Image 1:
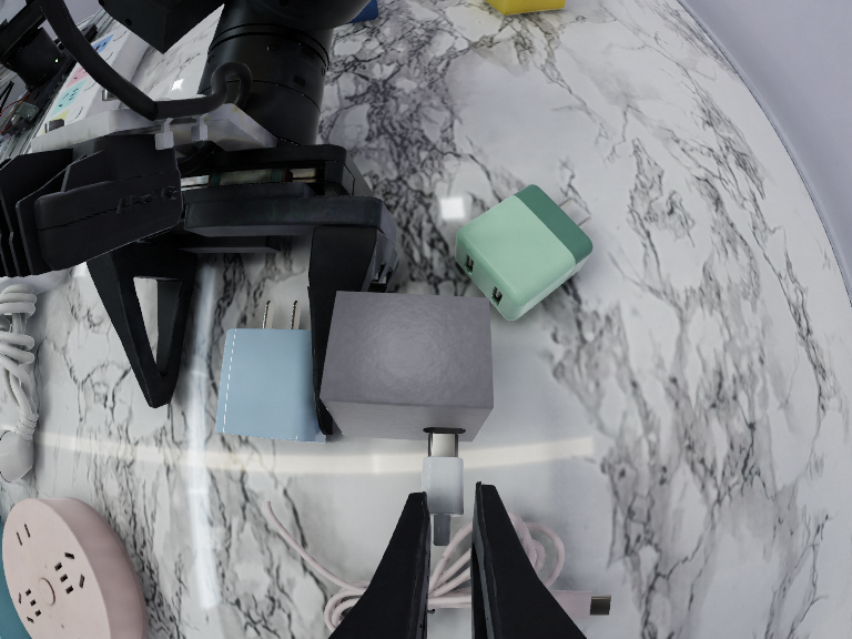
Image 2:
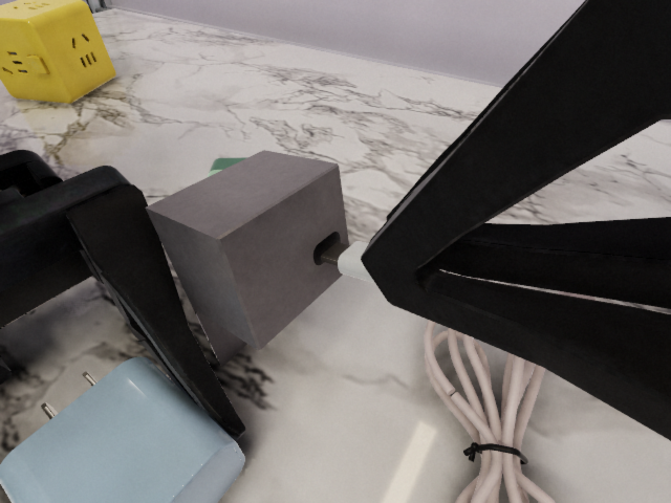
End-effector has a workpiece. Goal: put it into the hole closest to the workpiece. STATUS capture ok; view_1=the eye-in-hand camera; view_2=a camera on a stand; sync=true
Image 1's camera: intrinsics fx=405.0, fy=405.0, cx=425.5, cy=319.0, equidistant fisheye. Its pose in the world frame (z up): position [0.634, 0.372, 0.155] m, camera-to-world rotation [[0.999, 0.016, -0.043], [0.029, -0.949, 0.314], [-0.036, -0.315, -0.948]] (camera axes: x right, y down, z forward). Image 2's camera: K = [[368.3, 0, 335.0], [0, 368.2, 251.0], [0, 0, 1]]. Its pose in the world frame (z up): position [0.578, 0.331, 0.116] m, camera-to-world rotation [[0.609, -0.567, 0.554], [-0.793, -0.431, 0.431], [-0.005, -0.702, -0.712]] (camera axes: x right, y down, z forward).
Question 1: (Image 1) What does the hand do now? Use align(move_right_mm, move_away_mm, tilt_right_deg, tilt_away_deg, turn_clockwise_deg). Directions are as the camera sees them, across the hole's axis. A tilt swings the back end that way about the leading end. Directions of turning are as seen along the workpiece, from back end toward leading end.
align(0.2, -0.7, 0, 6, 0)
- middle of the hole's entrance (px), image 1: (444, 430)
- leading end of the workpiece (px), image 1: (443, 434)
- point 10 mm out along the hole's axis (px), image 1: (443, 466)
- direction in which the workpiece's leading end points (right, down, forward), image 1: [0.03, -0.81, 0.59]
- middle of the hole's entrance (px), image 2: (327, 248)
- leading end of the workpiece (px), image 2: (329, 251)
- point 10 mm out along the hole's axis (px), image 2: (356, 258)
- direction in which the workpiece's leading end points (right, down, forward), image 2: [-0.76, -0.19, 0.62]
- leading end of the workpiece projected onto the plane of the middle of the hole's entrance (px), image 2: (327, 250)
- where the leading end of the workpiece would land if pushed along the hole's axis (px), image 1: (443, 431)
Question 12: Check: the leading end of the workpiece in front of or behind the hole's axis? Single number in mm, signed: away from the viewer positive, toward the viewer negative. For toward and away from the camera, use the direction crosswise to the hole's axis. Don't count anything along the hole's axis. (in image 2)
0
